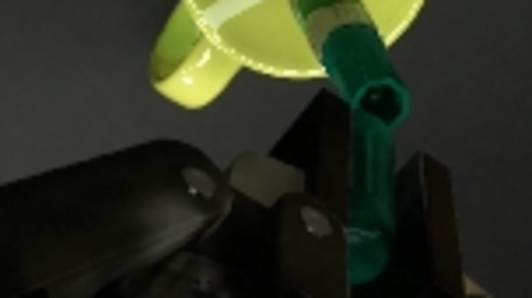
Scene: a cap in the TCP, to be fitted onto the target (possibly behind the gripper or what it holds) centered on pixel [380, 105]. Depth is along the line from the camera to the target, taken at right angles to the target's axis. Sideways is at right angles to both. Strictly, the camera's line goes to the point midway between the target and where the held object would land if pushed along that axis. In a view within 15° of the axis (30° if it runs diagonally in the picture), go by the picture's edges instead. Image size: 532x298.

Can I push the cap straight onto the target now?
Not yet. Swing the cap's back end 12° right, pivoting on its leading end. Move the cap 9.3 mm right and 8.1 mm away from the camera. Then push it straight on.
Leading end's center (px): [348, 146]
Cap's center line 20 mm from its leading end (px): [349, 208]
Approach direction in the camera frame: [-0.10, -0.36, 0.93]
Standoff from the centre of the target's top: 25.9 mm
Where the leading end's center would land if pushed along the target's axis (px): [325, 93]
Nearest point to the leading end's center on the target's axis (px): [409, 160]
